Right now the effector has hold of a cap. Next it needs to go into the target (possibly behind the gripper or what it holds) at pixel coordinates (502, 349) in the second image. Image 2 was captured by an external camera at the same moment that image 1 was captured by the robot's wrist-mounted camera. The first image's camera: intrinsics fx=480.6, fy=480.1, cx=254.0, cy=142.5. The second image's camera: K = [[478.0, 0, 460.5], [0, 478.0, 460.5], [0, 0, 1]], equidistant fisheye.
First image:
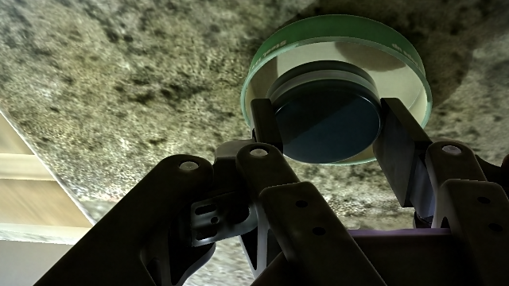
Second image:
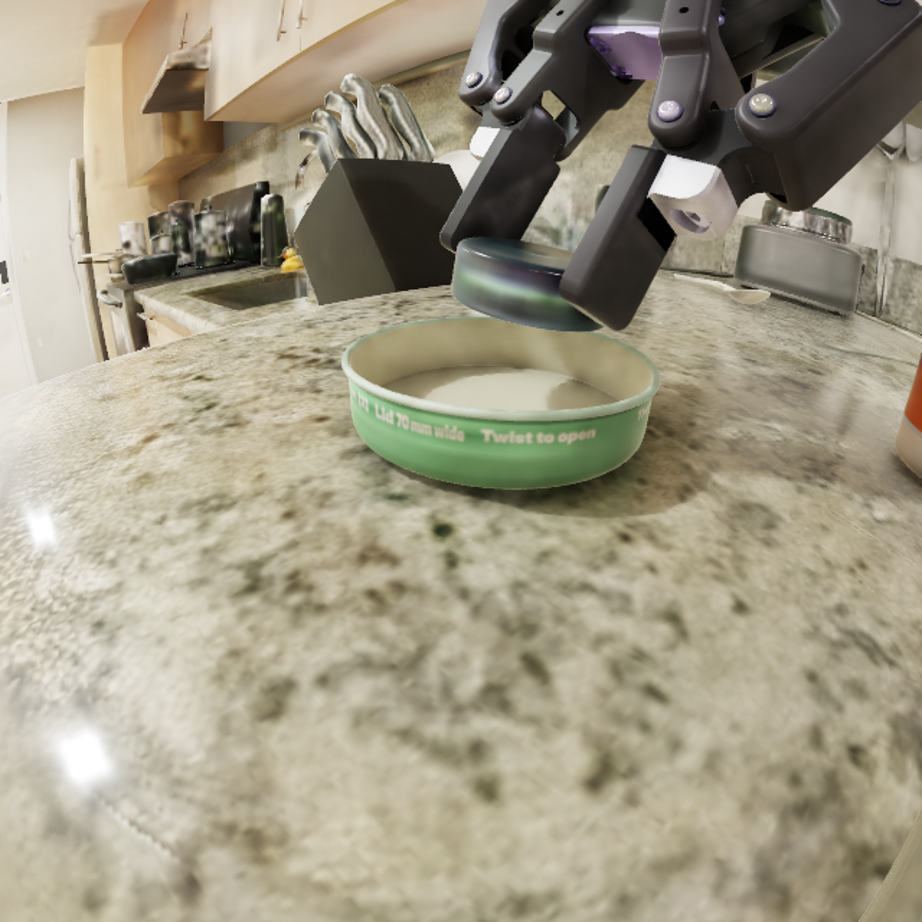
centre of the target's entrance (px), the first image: [332, 111]
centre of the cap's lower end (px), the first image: [320, 102]
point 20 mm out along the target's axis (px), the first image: [331, 152]
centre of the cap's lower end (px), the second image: [529, 304]
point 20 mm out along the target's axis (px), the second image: [506, 263]
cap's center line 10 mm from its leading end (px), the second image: [537, 266]
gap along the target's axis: 8.6 mm
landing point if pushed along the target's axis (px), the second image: [527, 336]
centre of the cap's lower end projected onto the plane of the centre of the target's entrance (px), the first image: [321, 85]
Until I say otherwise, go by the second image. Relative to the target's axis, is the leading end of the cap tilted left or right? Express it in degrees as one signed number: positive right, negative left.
-7.3
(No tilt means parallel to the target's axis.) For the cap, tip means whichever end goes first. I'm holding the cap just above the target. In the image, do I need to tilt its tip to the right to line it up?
Yes
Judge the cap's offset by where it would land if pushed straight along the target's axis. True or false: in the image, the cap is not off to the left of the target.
True
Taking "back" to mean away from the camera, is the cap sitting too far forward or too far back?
too far back
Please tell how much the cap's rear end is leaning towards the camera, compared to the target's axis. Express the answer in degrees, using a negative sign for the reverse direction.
+4.4
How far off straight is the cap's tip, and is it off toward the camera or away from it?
4.4°, away from the camera
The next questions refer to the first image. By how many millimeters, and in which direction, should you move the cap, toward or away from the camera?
14.6 mm away from the camera
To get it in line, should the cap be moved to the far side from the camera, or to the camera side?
To the far side from the camera, 14.6 mm.
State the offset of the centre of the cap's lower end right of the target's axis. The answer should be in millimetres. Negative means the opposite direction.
-4.7
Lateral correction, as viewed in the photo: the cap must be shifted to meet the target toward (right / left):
Right
